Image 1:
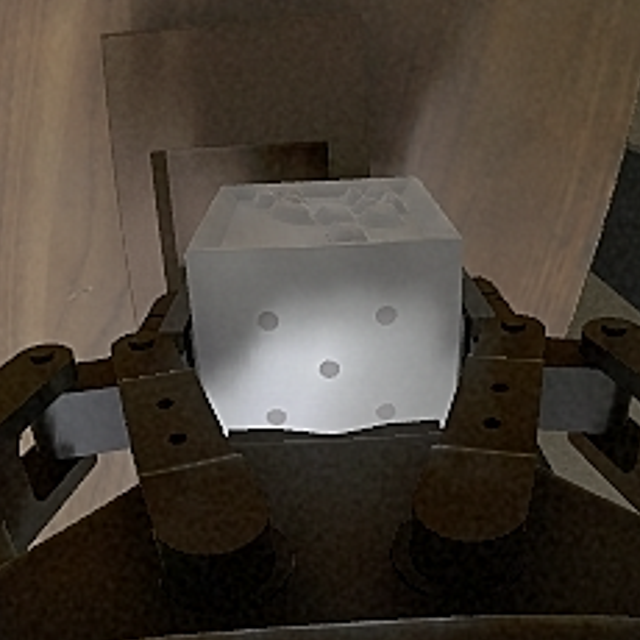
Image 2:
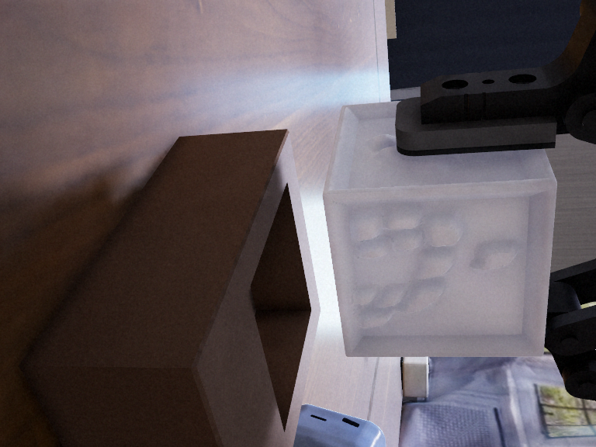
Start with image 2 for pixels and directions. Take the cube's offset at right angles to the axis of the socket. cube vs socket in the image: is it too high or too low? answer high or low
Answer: high
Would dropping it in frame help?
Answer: Yes
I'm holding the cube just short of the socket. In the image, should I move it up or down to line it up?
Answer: down
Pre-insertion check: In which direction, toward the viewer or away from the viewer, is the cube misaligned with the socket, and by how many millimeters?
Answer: Toward the viewer, 8 mm
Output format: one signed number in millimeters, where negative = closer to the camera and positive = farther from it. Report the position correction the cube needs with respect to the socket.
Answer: 8
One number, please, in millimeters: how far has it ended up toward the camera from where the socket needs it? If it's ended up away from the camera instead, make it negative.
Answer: +8 mm
